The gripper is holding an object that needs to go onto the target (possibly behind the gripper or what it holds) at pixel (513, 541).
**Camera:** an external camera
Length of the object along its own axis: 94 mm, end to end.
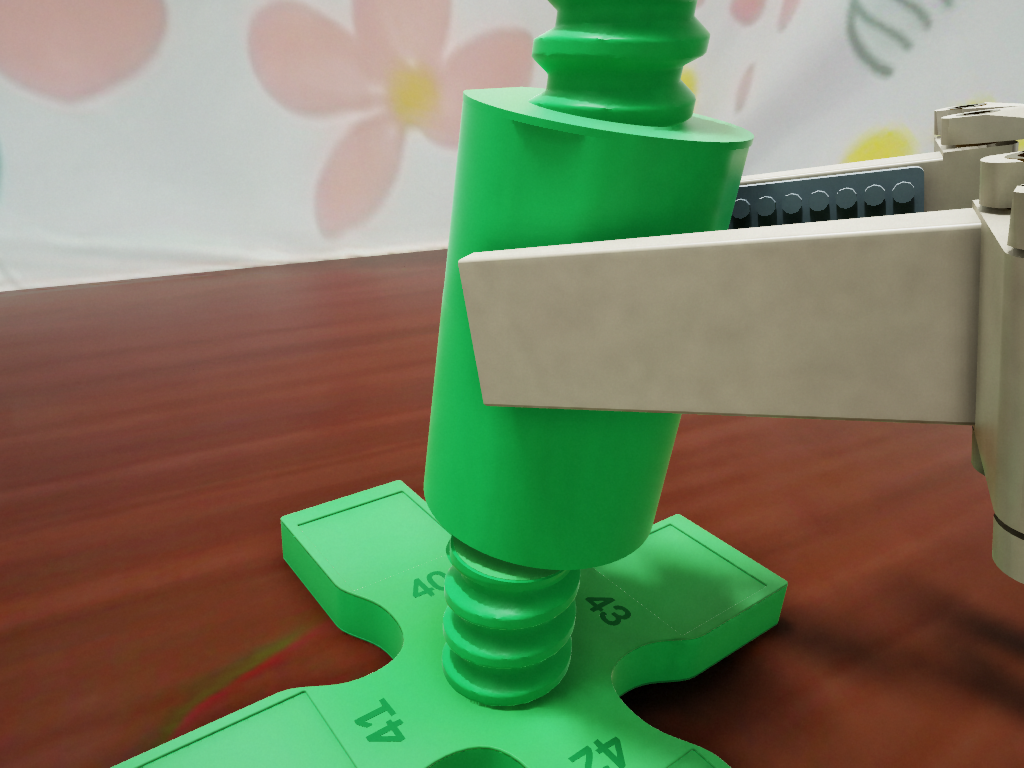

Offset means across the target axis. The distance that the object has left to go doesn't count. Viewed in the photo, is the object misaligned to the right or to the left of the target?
Right
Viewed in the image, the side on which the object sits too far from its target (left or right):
Right
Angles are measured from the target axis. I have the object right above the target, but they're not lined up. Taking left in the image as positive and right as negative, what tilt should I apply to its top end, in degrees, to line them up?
4°
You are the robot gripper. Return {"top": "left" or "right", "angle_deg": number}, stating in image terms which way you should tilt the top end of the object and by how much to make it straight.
{"top": "left", "angle_deg": 4}
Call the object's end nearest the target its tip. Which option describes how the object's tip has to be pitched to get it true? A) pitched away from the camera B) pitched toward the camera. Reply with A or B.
B
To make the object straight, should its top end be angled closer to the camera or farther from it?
It should be angled farther from the camera.
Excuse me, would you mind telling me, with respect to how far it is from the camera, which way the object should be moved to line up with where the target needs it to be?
Nearer the camera
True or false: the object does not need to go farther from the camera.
True
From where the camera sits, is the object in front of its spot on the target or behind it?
behind
